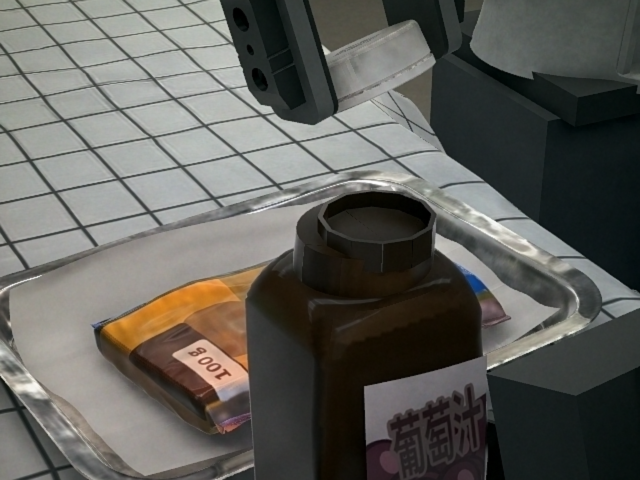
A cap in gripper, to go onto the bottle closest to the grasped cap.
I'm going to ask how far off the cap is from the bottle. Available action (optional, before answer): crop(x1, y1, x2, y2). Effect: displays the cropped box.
crop(230, 30, 510, 310)
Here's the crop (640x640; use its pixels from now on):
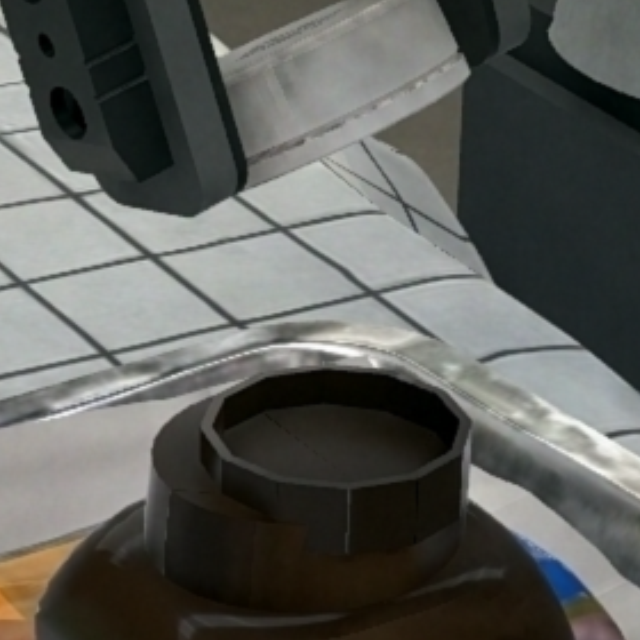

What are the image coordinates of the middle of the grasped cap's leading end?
(319, 141)

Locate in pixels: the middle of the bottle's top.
(336, 424)

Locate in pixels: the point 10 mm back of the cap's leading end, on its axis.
(284, 63)

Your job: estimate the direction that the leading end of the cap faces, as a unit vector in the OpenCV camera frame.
[0.41, 0.89, 0.18]

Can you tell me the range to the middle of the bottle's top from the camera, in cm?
36.4 cm

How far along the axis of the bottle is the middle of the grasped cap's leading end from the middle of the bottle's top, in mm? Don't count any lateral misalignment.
35.0 mm

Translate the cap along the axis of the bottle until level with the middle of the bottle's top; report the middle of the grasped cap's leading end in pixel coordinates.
(313, 406)

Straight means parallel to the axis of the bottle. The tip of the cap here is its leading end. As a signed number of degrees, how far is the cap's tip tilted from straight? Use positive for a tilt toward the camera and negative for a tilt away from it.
+16°

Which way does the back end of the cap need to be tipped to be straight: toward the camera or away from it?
The back end needs to be tipped toward the camera.

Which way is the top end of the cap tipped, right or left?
It's tipped left.

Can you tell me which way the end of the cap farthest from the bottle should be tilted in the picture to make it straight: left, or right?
Right

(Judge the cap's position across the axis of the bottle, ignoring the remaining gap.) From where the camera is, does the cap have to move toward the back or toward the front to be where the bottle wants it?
front

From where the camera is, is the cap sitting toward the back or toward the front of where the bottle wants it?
back
